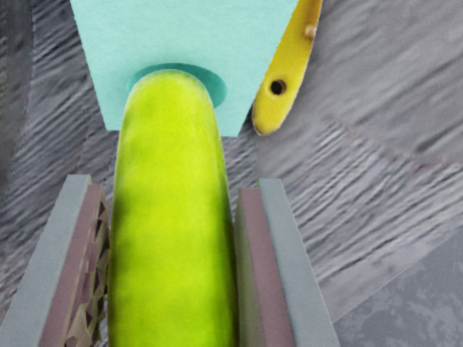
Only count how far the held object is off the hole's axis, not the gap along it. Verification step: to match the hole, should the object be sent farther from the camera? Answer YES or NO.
YES
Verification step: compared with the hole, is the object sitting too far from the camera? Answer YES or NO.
NO
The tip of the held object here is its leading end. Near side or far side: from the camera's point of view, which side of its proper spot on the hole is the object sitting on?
Near side
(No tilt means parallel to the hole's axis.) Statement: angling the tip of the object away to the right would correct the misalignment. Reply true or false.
true
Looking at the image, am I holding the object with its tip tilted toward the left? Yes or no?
Yes
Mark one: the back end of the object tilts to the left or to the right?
right
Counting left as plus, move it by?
-2 mm
